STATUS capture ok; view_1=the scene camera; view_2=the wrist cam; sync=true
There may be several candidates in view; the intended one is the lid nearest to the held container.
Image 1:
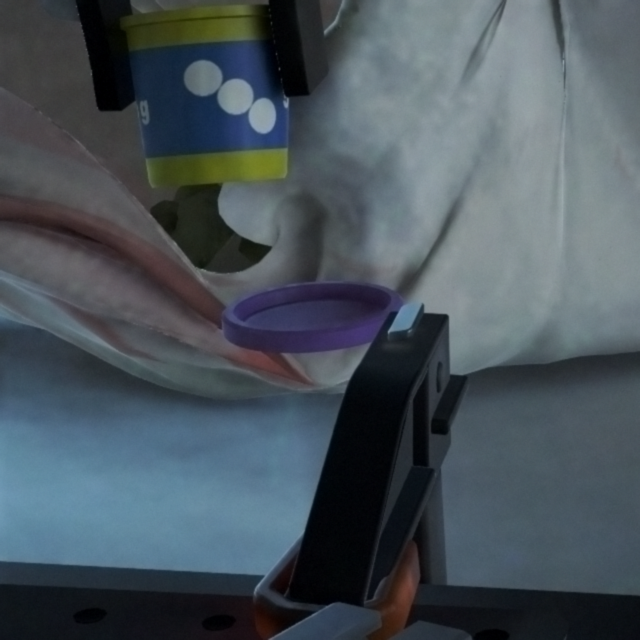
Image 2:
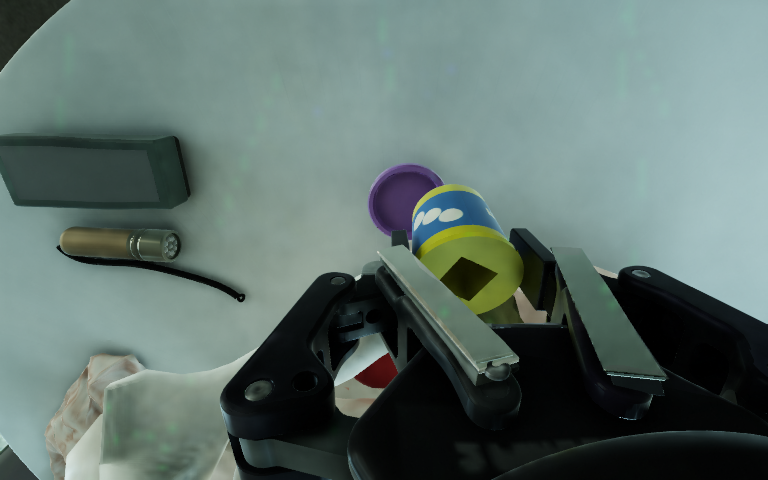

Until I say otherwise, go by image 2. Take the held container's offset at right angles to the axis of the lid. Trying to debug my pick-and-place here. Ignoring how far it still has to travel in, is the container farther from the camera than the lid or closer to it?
Closer
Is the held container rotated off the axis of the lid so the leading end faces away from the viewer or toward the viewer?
toward
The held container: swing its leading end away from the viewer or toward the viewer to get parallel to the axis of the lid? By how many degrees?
13° away
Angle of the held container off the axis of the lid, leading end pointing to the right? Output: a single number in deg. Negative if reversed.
-2
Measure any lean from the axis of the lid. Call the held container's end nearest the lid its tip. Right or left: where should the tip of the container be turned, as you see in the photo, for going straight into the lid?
right
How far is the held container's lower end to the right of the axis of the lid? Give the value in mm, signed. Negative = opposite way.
22
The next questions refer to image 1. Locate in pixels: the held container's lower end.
(218, 182)
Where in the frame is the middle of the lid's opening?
(312, 305)
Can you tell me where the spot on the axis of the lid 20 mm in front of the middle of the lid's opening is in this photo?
(306, 236)
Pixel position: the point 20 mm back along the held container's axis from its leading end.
(213, 110)
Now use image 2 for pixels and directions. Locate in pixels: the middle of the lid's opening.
(407, 205)
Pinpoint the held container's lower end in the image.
(448, 214)
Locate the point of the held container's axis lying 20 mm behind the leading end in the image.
(454, 238)
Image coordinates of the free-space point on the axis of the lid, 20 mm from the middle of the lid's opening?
(407, 217)
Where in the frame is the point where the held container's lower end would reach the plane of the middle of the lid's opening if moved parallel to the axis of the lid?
(442, 191)
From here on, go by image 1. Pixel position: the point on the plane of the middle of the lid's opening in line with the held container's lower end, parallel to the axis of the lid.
(230, 313)
